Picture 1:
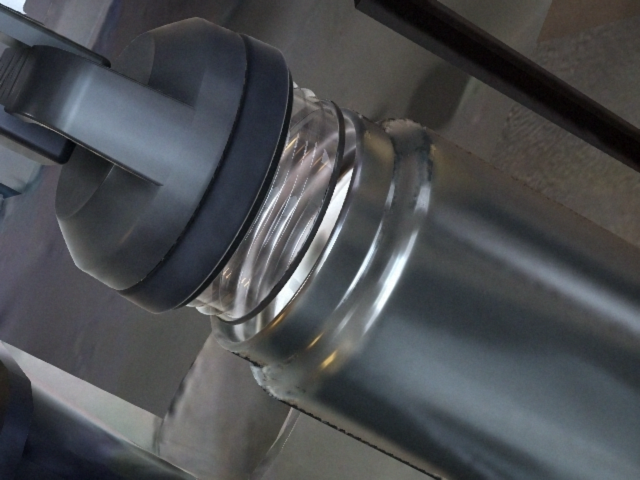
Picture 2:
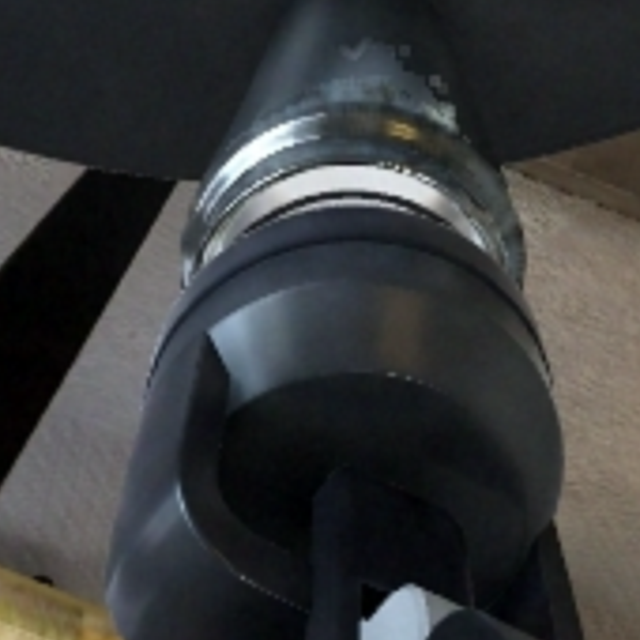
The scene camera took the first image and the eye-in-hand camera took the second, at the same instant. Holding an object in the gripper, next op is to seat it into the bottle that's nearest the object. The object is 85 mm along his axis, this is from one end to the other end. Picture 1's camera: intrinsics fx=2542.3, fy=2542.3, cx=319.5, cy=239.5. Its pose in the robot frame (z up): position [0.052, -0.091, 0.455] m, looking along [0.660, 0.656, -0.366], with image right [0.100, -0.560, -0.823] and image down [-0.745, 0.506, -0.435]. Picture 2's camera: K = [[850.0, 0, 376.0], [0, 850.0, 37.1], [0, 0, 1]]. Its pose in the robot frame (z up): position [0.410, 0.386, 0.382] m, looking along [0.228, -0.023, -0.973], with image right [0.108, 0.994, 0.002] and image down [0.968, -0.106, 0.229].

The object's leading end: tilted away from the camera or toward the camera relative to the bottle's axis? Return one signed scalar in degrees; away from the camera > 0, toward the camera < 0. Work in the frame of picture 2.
0

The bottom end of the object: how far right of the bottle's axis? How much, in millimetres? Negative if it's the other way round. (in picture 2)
-0.2

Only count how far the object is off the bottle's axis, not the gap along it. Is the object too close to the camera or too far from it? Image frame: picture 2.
Too far

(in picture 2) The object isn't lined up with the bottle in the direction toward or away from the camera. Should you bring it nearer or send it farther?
Nearer
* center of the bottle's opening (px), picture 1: (283, 226)
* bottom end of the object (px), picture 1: (281, 214)
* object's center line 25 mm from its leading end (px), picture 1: (203, 175)
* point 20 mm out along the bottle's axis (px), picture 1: (222, 194)
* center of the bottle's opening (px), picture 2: (350, 311)
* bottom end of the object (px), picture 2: (349, 328)
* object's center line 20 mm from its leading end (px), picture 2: (350, 384)
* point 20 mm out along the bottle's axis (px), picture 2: (348, 365)
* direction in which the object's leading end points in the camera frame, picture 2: [-0.04, -0.23, 0.97]
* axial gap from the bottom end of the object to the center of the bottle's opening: 1.5 mm
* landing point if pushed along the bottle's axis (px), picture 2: (349, 324)
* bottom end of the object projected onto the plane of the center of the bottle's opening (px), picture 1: (286, 216)

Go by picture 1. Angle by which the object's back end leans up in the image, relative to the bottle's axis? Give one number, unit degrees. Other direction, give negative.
-1

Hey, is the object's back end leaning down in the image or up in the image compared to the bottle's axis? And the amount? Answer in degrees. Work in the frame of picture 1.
down, 1°
